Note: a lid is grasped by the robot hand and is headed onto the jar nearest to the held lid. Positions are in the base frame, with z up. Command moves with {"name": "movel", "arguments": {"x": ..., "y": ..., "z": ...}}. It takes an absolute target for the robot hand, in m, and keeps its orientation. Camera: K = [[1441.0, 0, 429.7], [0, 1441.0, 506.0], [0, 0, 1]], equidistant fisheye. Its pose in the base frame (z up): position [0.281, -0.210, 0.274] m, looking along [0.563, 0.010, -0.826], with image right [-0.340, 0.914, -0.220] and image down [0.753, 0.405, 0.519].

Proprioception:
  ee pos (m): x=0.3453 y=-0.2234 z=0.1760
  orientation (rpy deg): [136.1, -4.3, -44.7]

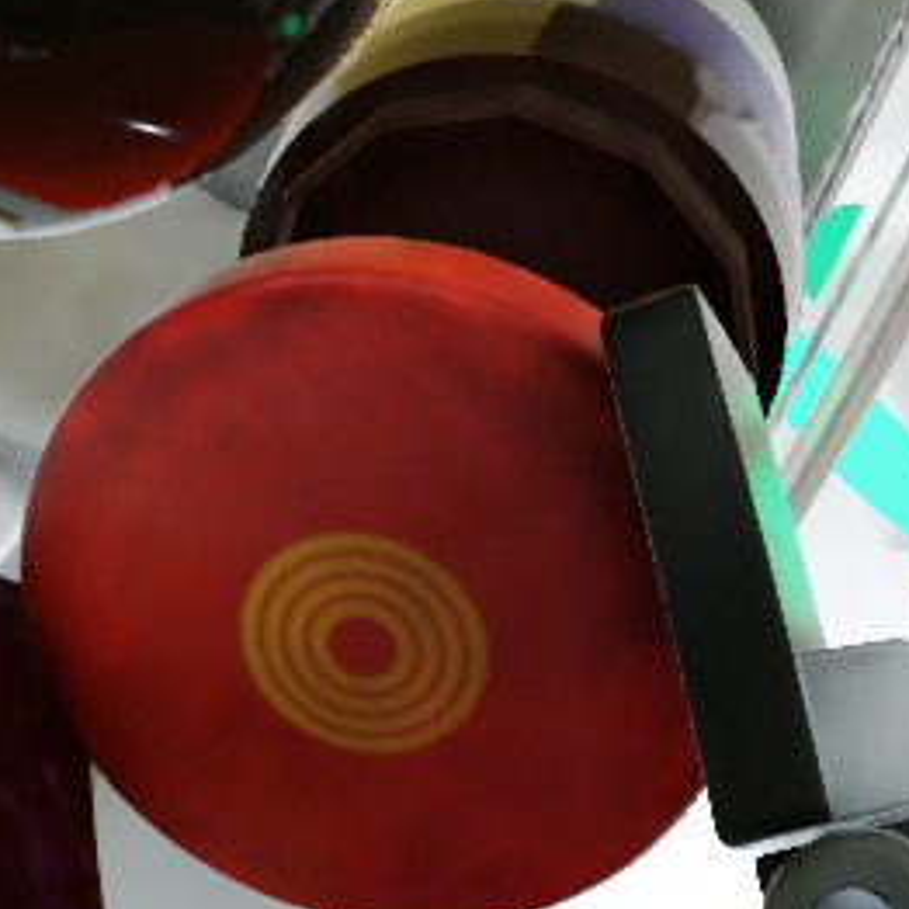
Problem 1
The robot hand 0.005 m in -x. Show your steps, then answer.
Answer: Now at x=0.3453 y=-0.2234 z=0.1760
Move by x=-0.0050 y=0.0000 z=0.0000
x: 0.3453 - 0.0050 = 0.3403
y: -0.2234 + 0.0000 = -0.2234
z: 0.1760 + 0.0000 = 0.1760
=> {"name": "movel", "arguments": {"x": 0.3403, "y": -0.2234, "z": 0.1760}}
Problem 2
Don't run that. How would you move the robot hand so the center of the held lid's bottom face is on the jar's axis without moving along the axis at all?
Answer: {"name": "movel", "arguments": {"x": 0.3397, "y": -0.2233, "z": 0.1760}}
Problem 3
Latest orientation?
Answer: [136.1, -4.3, -44.7]
